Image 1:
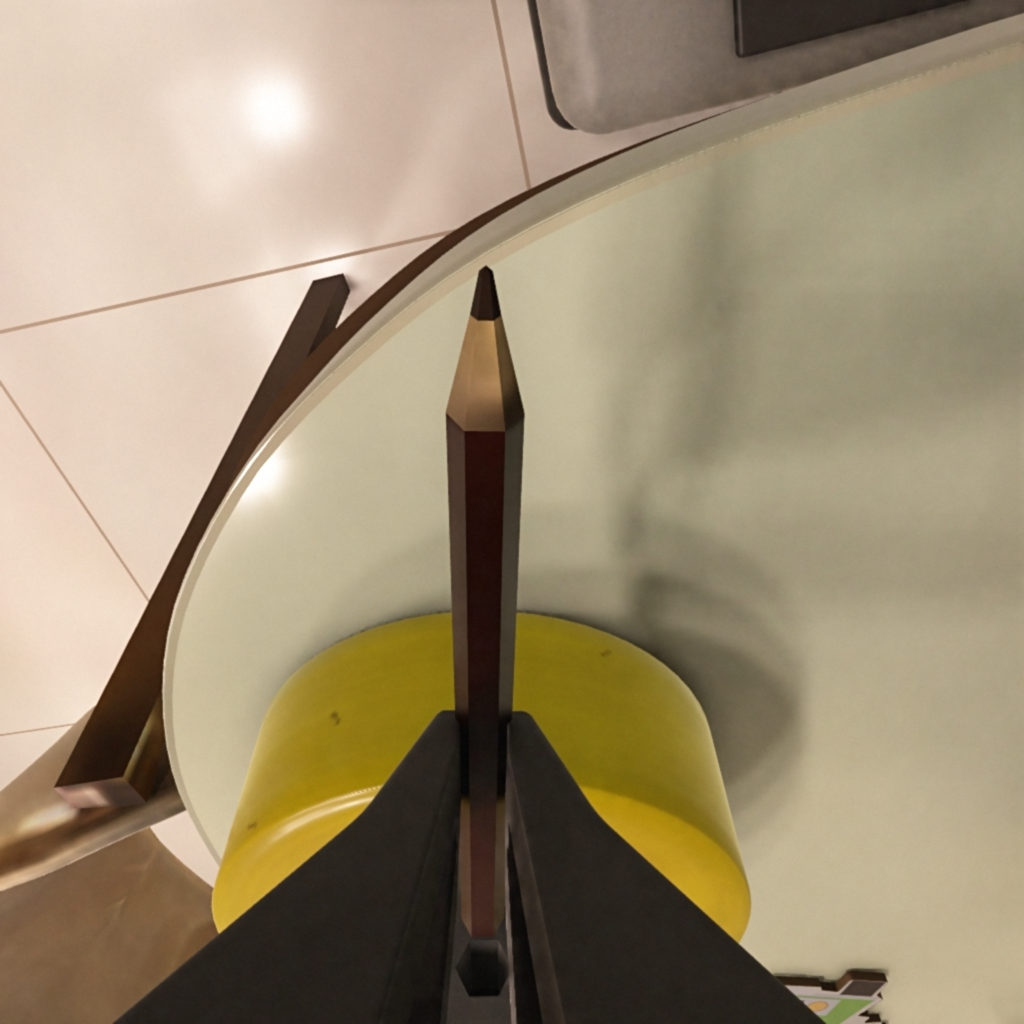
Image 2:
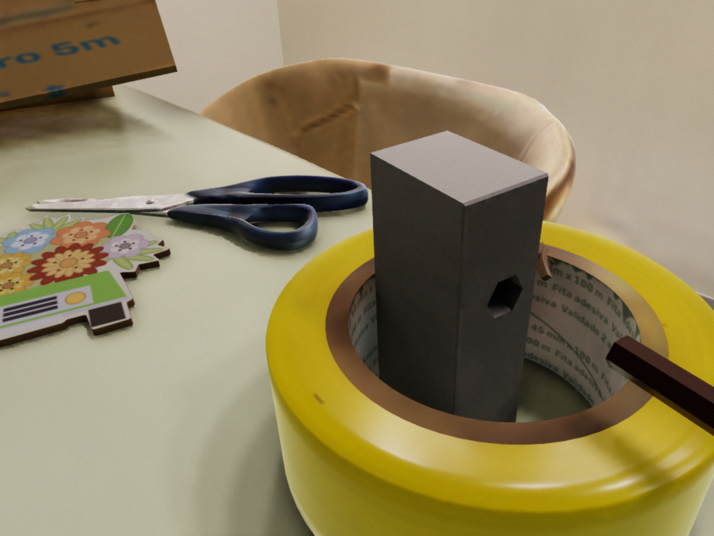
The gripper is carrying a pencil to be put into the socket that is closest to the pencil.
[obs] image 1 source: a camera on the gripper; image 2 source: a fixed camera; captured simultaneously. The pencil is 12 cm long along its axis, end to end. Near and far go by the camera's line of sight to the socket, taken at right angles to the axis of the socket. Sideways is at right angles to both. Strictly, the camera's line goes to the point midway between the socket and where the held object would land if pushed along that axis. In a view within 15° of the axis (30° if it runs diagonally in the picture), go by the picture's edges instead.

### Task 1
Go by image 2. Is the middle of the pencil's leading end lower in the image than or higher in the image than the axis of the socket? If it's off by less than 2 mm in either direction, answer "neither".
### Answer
Higher
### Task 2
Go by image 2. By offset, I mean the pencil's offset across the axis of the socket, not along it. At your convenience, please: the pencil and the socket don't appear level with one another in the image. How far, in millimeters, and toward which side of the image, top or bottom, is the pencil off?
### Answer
Toward the top, 3.6 mm
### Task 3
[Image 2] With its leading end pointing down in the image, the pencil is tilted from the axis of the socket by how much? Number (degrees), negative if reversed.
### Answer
0
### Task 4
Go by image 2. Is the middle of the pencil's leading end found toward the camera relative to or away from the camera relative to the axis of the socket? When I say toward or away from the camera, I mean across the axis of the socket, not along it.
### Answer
Toward
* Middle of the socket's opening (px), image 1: (483, 967)
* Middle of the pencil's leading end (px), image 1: (482, 918)
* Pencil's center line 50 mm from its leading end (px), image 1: (483, 752)
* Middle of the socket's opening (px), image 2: (505, 296)
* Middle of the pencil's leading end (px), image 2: (617, 350)
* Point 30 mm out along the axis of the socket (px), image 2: (605, 363)
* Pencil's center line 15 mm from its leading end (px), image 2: (685, 393)
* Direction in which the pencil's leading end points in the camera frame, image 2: [-0.52, -0.43, 0.74]
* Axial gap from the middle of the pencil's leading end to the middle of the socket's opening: 31.9 mm
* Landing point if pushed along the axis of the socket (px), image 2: (506, 280)
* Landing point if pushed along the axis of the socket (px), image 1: (484, 993)
